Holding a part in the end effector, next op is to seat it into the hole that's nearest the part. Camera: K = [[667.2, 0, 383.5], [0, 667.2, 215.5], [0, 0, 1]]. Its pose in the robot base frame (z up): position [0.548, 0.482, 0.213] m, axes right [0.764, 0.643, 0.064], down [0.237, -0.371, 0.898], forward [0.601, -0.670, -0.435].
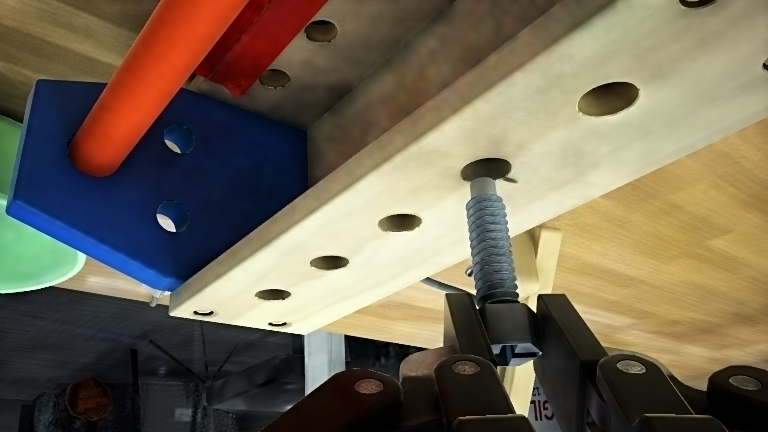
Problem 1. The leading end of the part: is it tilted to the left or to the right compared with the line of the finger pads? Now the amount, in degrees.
left, 1°
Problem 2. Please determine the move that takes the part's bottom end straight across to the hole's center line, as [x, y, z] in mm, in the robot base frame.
[-0.6, 2.6, 0.0]
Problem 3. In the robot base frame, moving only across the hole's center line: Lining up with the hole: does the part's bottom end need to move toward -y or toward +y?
+y
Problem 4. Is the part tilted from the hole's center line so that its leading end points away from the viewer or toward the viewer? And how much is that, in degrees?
away, 6°
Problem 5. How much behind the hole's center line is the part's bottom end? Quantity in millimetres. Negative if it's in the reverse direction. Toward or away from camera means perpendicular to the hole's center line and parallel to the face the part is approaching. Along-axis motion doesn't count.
+2.1
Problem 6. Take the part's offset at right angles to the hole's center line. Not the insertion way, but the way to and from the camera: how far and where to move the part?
2.1 mm closer to the camera
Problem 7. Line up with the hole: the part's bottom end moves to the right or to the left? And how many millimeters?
right, 1.6 mm
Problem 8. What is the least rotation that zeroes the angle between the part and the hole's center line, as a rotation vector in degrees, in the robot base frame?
[3, 5, 0]
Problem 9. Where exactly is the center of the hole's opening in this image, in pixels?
[486, 171]
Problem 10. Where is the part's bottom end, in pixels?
[482, 183]
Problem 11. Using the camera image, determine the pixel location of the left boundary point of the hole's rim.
[460, 175]
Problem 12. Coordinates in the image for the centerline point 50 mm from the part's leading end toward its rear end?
[504, 350]
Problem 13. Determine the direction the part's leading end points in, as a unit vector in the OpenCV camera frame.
[-0.03, -0.85, 0.52]
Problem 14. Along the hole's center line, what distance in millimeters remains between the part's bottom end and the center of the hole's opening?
2.6 mm
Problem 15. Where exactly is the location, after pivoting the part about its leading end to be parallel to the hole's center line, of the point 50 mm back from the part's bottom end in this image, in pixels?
[507, 356]
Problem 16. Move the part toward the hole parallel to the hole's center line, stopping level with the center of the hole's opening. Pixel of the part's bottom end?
[481, 175]
